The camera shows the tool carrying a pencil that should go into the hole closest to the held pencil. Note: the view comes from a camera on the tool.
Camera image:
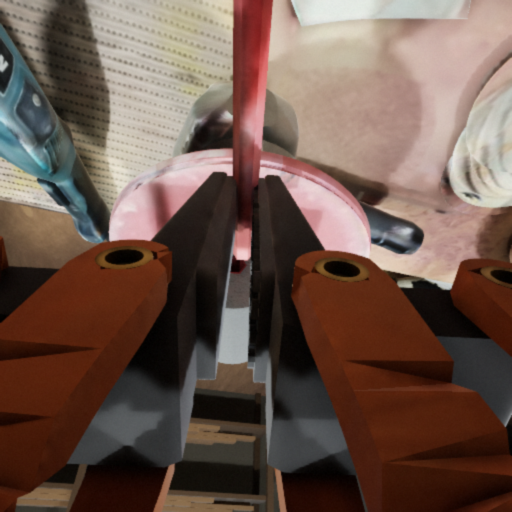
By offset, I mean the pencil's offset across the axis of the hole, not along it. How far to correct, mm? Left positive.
3.1 mm

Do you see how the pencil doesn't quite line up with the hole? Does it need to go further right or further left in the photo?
It needs to go further left.

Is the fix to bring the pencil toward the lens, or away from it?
Away from the lens, 3.8 mm.
